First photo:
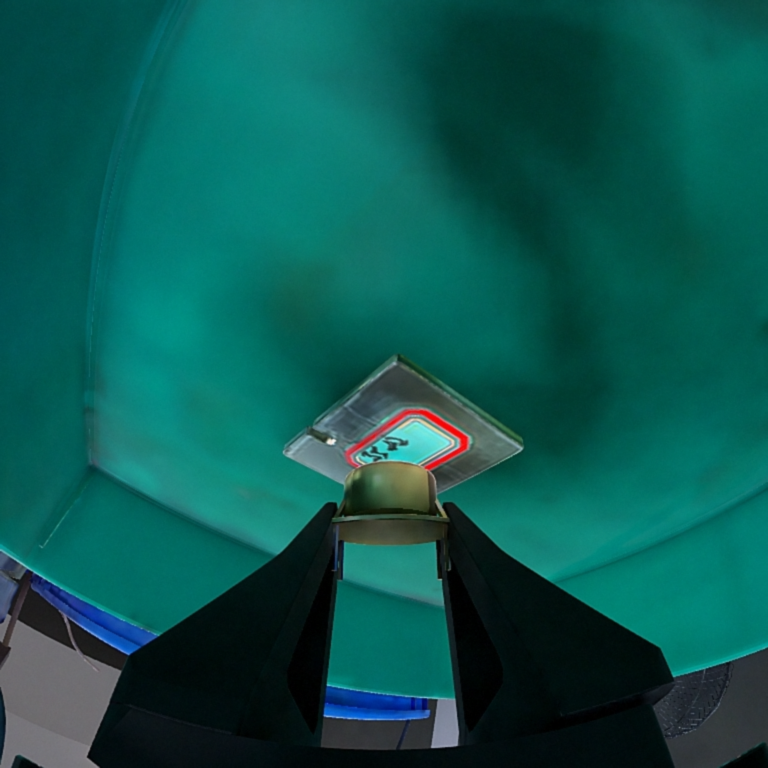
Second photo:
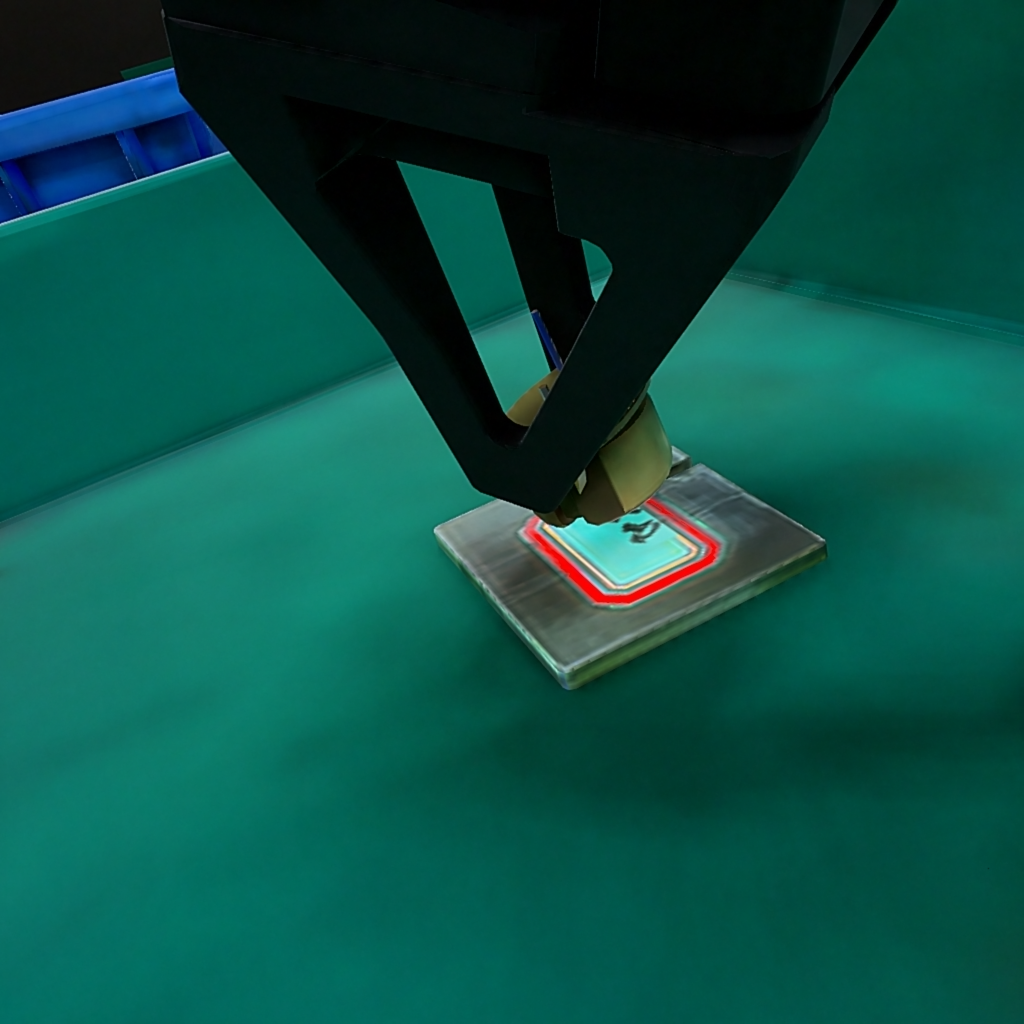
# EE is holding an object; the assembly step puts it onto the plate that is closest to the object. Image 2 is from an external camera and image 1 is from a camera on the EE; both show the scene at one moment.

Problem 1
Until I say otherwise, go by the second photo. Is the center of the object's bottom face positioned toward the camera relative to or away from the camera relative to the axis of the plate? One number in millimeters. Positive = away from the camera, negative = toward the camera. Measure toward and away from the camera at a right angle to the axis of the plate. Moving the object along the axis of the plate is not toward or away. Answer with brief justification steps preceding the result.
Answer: The second photo: leading end at [605, 488], plate at [613, 529]
The first photo: leading end at [389, 476], plate at [396, 454]
Let g be the gap along the axis, d the offset away from the second photo's camera, and s the offset to the right in the second photo
s ≈ 0.4 mm
In the second photo it looks 7.4 mm out along the axis: 0.85 g + 0.52 d = 7.4
In the first photo it looks -1.0 mm across the axis (right is positive): -0.84 d - 0.54 s = -1.0
Solving: g = 8.1 mm, d = 0.9 mm
Final answer: +0.9
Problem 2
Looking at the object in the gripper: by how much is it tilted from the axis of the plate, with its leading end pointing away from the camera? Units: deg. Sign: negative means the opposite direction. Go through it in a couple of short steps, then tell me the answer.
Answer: If it were straight, the object would be seen about 61° from end-on
It's seen about 60° from end-on
Its tail end leans 61 - 60 = 1° toward the camera, so its leading end points away from the camera
Final answer: +1
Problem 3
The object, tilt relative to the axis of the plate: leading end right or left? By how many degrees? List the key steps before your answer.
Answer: Leading end at [605, 488]
20 mm back along its center line: [561, 394]
If it were straight, that would be at [581, 385]
The difference has a component of 21.8 px left
At about 6.04 px/mm, that's 21.8 / 6.04 = 3.6 mm
Its tail end leans asin(3.6 / 20) = 10° that way, so its leading end points right
Final answer: Right, 10°
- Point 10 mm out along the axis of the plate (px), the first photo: [392, 482]
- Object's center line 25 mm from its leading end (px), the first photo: [390, 560]
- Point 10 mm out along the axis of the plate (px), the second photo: [602, 482]
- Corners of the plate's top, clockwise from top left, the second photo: [429, 526], [647, 428], [841, 534], [562, 678]
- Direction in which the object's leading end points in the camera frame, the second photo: [0.42, 0.77, 0.48]
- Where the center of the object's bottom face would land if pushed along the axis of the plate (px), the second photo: [614, 526]
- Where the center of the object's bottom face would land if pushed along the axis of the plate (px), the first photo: [392, 453]
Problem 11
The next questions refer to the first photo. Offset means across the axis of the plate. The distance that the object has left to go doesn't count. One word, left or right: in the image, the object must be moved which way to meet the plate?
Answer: right
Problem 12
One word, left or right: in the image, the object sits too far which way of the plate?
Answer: left
